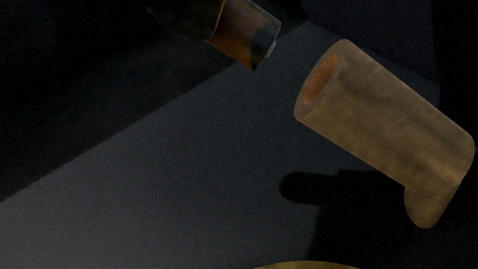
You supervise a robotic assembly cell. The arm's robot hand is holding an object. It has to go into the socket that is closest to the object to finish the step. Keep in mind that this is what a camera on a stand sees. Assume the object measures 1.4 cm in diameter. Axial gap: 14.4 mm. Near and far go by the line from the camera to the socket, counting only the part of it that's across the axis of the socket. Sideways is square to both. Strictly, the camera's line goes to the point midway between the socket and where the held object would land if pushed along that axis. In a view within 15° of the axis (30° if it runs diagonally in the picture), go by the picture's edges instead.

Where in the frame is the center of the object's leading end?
[271, 50]

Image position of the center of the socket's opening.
[319, 79]

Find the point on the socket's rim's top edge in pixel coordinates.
[335, 54]

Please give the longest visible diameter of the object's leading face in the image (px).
55

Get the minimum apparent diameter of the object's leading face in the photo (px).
6

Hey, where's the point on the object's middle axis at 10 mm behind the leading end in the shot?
[236, 27]

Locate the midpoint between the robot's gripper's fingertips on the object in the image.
[204, 9]

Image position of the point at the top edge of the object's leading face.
[285, 25]

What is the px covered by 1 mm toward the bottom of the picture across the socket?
3.8

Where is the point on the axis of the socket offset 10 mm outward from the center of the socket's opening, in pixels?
[288, 57]

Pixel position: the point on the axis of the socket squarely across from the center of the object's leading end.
[273, 47]

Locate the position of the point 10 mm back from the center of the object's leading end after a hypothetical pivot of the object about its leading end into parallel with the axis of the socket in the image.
[237, 26]

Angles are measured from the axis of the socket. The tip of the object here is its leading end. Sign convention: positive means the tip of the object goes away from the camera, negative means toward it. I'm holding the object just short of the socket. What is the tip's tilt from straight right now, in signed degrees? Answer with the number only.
-2
